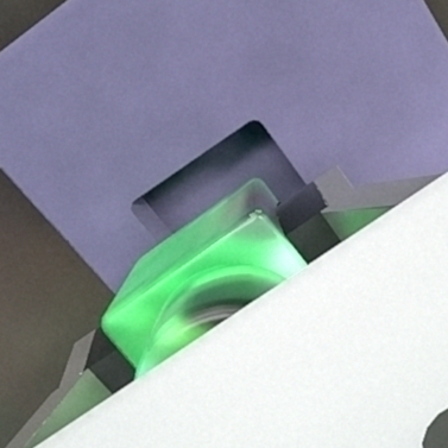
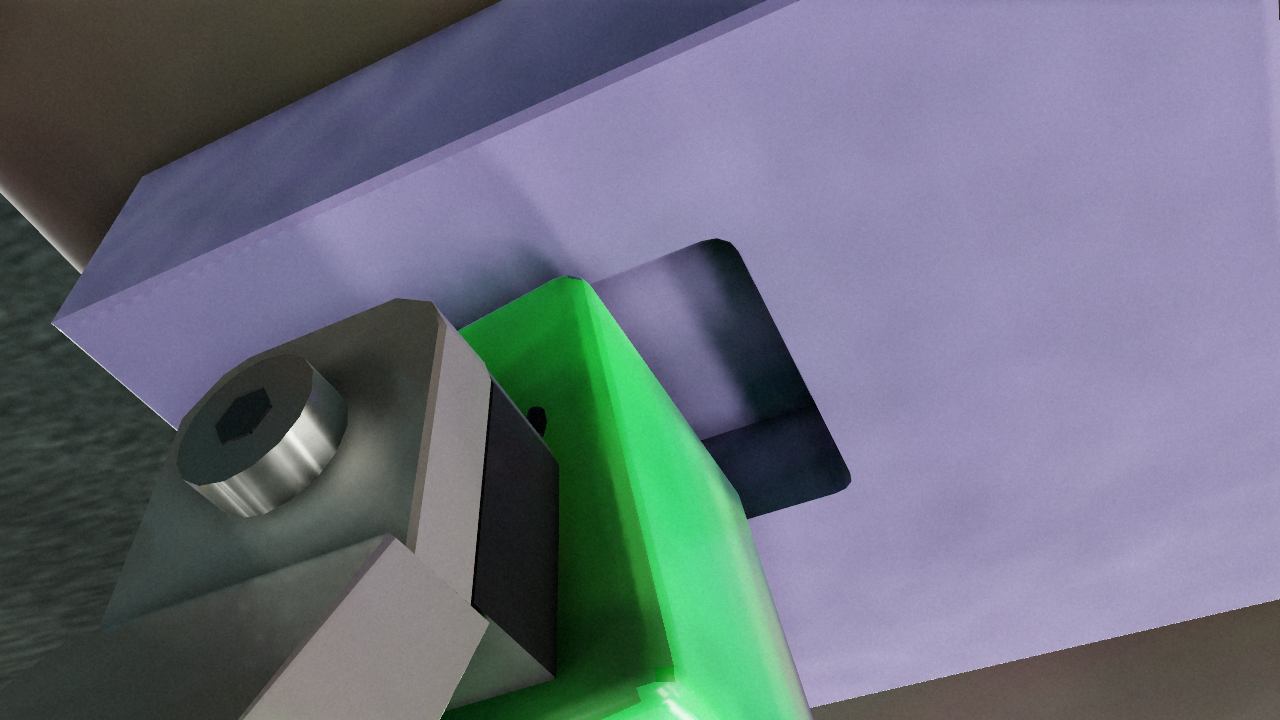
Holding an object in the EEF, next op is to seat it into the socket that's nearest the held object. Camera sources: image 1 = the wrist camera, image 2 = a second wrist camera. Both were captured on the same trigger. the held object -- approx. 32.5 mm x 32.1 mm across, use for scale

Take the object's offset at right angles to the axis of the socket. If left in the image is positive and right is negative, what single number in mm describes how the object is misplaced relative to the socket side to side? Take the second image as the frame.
+10.4 mm

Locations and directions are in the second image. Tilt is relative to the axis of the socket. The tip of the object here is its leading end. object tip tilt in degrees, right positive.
-10

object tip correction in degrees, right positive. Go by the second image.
10

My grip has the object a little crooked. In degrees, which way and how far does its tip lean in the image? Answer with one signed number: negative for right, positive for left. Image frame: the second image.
10°

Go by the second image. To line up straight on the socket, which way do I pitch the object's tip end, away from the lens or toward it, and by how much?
Toward the lens, 3°
